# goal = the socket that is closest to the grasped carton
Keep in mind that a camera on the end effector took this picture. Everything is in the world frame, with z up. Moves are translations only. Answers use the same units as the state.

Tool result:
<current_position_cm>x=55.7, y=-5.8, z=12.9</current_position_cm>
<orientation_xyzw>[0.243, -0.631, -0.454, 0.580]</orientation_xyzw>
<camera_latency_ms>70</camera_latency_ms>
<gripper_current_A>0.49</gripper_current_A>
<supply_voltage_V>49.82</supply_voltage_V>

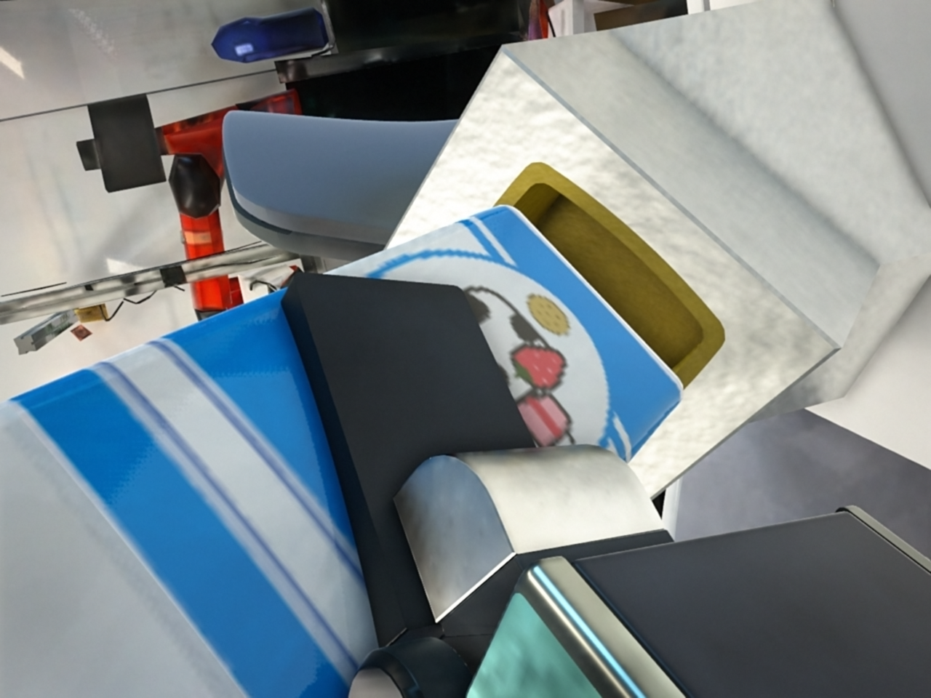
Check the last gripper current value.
0.49 A

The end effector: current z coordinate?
12.9
